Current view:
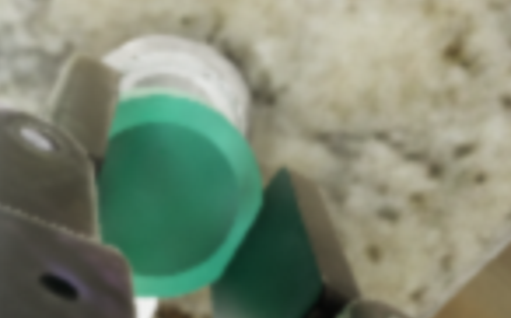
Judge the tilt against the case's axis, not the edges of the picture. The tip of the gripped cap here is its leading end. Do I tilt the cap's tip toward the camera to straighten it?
Yes.
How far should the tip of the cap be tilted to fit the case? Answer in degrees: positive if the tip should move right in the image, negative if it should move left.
+5°
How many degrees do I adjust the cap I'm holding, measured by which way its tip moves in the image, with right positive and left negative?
5°
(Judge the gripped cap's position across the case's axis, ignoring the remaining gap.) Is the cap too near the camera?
No
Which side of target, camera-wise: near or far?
Far.
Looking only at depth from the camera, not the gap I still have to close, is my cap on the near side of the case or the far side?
It's on the far side.
